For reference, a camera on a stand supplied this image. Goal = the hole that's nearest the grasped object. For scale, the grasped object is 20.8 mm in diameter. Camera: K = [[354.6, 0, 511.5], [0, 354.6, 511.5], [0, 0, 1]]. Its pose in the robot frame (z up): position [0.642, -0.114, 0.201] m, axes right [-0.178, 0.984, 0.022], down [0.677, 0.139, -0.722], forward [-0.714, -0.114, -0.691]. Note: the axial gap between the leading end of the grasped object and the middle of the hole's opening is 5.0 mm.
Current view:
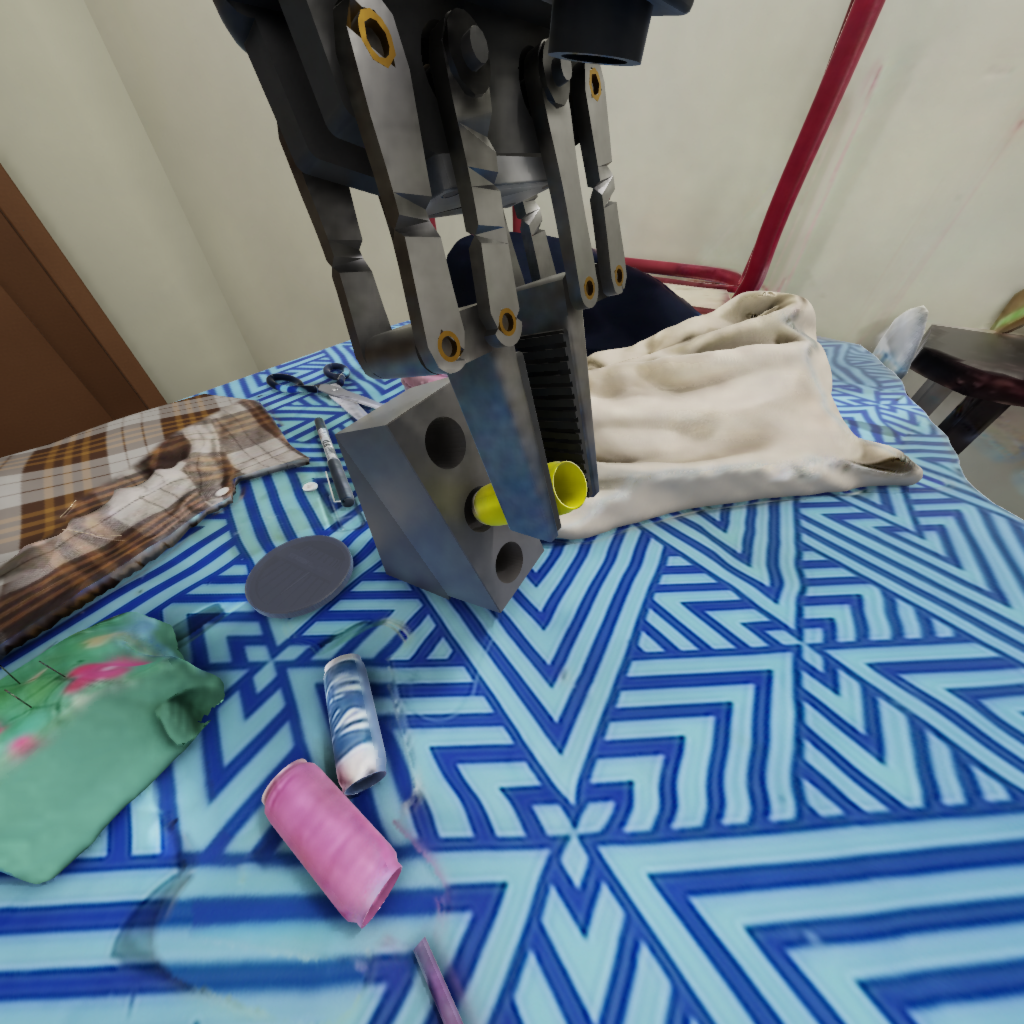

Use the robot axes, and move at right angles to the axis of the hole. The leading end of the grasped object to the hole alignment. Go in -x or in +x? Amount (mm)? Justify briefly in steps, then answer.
Move down in the image ≈ 1.6 mm, along [0.68, 0.06, -0.73]
Move away from the camera ≈ 1.2 mm, along [-0.63, 0.55, -0.55]
x: 1.6 × 0.68 + 1.2 × -0.63 = 0.3 mm
Final answer: 0.3 mm +x

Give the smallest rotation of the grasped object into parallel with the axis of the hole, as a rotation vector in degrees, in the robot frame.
[-16, 5, 4]

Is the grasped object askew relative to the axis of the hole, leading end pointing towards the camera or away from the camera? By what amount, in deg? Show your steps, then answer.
If it were straight, the grasped object would be seen about 46° from end-on
It's seen about 33° from end-on
Its rear end leans 46 - 33 = 13° towards the camera, so its leading end points away from the camera
Final answer: 13 deg away

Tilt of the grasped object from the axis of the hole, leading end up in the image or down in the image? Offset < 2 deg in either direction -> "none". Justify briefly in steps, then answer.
Leading end at (487, 506)
50 mm back along its center line: (556, 488)
If it were straight, that would be at (575, 512)
The difference has a component of 21.9 px up in the image
At about 2.53 px/mm, that's 21.9 / 2.53 = 8.7 mm
Its rear end leans asin(8.7 / 50) = 10° that way, so its leading end points down in the image
Final answer: down

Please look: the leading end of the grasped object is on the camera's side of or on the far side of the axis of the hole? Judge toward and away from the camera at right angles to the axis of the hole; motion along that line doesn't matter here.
camera's side

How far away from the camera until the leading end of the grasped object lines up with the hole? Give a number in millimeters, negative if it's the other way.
+1.2
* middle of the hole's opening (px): (481, 509)
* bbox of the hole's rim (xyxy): [464, 486, 497, 532]
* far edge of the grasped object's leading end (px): (502, 506)
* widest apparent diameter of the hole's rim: 47 px
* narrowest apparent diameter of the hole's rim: 33 px
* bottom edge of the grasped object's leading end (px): (487, 524)
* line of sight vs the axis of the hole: 45 deg
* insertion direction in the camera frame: [-0.76, -0.06, 0.65]
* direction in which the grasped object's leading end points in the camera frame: [-0.59, 0.12, 0.80]
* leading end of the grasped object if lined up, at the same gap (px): (488, 509)
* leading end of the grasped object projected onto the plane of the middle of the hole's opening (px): (480, 506)
